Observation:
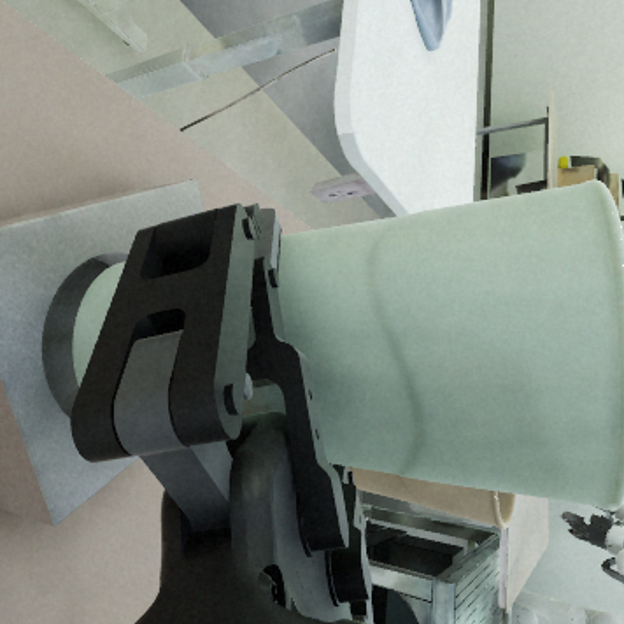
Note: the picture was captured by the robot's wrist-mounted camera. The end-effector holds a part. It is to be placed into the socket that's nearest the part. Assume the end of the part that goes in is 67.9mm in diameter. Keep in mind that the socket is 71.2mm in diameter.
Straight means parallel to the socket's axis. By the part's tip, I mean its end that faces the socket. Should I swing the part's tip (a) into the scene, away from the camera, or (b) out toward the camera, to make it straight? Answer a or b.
a

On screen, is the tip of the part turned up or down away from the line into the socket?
down
